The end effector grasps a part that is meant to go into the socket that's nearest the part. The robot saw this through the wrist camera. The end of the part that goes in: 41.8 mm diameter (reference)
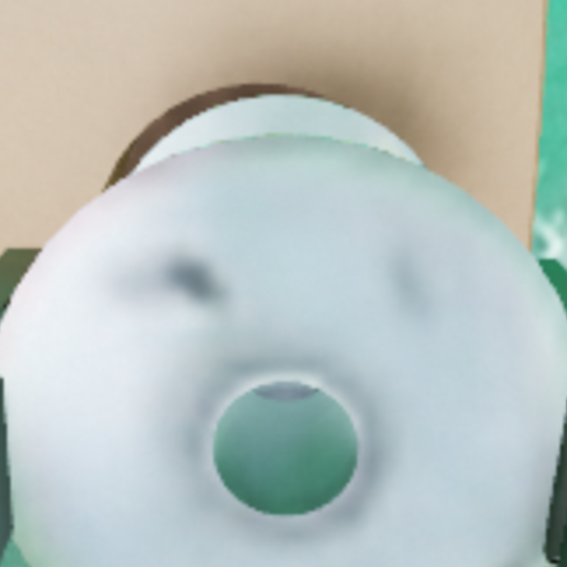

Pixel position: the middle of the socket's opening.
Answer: x=260, y=250
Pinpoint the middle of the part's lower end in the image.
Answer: x=281, y=273
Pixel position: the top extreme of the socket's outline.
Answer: x=261, y=82
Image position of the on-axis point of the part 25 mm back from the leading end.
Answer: x=285, y=325
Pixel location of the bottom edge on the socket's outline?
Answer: x=258, y=405
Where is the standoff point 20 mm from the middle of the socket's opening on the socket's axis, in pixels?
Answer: x=262, y=292
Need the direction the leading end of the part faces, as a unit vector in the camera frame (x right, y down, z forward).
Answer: [0.04, -0.34, 0.94]
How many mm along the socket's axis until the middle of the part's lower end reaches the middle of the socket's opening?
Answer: Can't tell exactly when looking along the axis: probably 2 to 17 mm. A look from the side would help.
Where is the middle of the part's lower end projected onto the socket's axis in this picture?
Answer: x=261, y=275
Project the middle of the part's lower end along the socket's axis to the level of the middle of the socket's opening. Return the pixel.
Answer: x=278, y=249
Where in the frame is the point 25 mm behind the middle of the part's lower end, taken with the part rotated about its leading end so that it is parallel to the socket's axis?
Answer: x=290, y=341
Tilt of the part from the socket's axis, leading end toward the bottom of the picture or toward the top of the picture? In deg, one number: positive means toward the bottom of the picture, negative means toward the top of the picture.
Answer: 4
